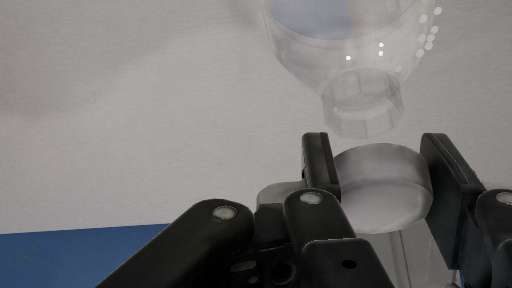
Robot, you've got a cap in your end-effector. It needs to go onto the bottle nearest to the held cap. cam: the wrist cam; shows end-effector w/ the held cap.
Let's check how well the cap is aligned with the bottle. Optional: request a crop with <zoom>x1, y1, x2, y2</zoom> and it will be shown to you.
<zoom>280, 58, 510, 288</zoom>
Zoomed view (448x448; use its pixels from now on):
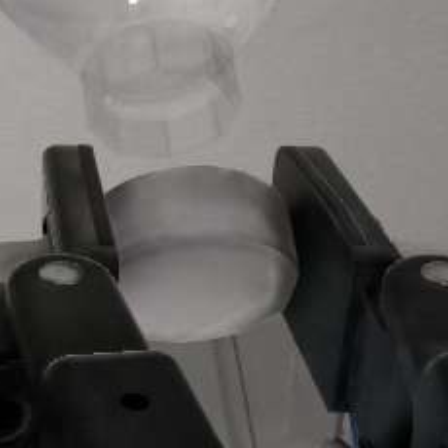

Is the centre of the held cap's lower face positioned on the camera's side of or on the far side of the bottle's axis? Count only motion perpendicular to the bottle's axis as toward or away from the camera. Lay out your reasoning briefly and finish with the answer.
Leading end at (183, 223), bottle at (163, 115)
Gap along the axis ≈ 21.9 mm
Pushed straight on, it lands at (164, 105)
Its miss has a component of 10.1 px towards the camera
Scale that way ≈ 3.9 px/mm
Offset = 10.1 / 3.9 = 2.6 mm
Final answer: Camera's side

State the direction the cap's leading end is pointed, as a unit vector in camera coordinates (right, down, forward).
[0.01, -0.80, 0.60]

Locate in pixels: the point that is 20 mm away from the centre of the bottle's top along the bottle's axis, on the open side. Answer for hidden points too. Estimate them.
(180, 221)

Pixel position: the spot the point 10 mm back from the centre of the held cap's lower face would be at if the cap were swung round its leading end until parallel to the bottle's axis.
(192, 282)
